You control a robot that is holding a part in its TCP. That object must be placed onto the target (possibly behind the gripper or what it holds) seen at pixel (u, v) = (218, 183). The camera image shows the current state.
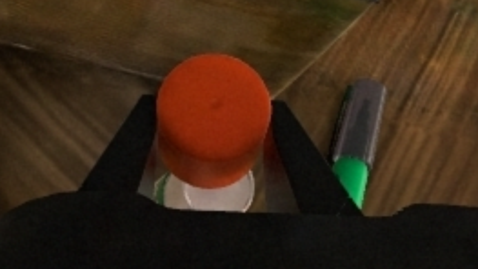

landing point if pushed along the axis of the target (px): (170, 172)
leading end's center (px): (209, 137)
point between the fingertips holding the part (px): (210, 112)
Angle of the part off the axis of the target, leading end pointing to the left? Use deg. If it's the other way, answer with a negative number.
-14.9
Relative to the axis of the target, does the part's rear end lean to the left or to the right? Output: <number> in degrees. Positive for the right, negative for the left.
-14.9
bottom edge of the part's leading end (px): (209, 189)
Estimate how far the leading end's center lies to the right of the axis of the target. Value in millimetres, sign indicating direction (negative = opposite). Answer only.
-15.0
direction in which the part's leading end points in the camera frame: [-0.05, 0.46, 0.89]
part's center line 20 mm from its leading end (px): (213, 108)
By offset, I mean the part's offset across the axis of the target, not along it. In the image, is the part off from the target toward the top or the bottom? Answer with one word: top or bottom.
top
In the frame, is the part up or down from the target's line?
It's up from the line in the frame.
